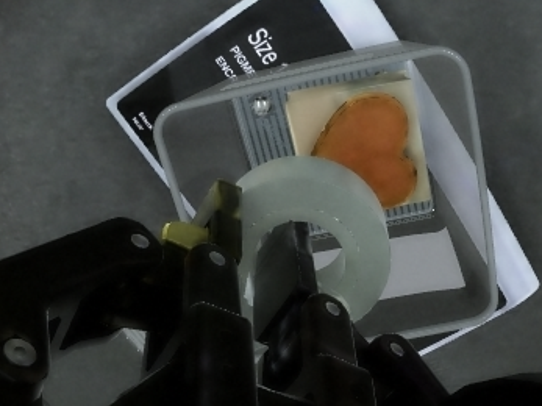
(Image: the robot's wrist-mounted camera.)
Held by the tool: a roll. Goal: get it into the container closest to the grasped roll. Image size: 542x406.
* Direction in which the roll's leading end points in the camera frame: [0.10, -0.37, 0.92]
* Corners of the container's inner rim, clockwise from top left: [152, 117], [459, 49], [494, 318], [233, 362]
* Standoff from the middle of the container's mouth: 2.7 mm

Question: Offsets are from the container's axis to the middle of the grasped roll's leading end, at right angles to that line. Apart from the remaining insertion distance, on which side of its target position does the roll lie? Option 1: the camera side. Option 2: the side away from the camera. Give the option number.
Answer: 2
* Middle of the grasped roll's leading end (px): [302, 235]

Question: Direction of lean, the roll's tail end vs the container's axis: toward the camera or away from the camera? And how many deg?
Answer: Toward, 1 deg
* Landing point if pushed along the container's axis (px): [302, 231]
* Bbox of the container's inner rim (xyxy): [152, 49, 494, 362]
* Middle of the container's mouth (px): [336, 225]
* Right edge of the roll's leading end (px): [386, 239]
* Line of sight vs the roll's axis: 26 deg
